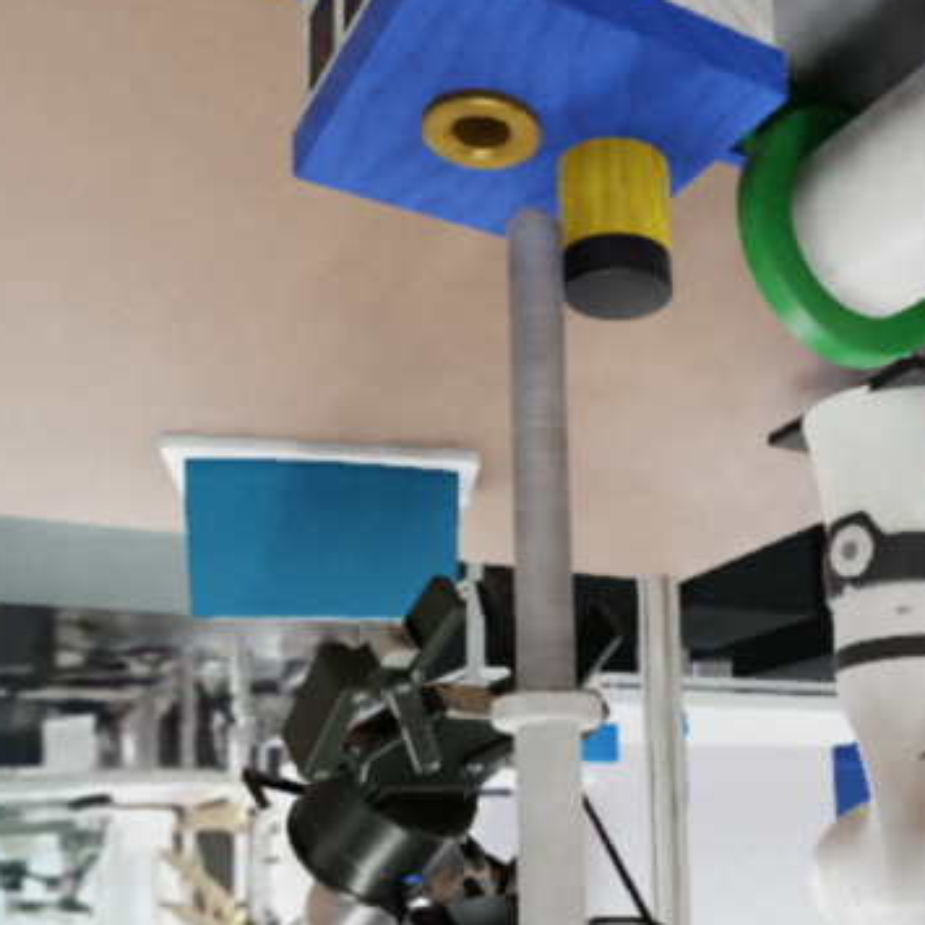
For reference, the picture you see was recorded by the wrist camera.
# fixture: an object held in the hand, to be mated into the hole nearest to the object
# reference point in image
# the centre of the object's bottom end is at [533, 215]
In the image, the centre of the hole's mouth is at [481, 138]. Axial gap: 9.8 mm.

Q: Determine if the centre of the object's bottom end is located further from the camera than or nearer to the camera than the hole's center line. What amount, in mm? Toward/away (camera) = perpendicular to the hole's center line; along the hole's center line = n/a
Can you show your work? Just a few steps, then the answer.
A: Leading end at [533, 215], hole at [481, 138]
Gap along the axis ≈ 9.8 mm
Pushed straight in, it lands at [532, 153]
Its miss has a component of 13.4 px further from the camera
Scale that way ≈ 3.98 px/mm
Offset = 13.4 / 3.98 = 3.4 mm
Answer: further, 3.4 mm
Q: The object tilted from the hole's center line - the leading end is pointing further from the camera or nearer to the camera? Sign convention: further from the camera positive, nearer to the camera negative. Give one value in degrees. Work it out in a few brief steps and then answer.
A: Leading end at [533, 215]
50 mm back along its center line: [542, 543]
If it were straight, that would be at [541, 547]
The difference has a component of 3.6 px nearer to the camera
At about 1.84 px/mm, that's 3.6 / 1.84 = 2.0 mm
Its tail end leans asin(2.0 / 50) = 2° that way, so its leading end points further from the camera
Answer: 2
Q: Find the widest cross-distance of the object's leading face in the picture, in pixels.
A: 51 px
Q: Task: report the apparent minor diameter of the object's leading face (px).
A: 28 px
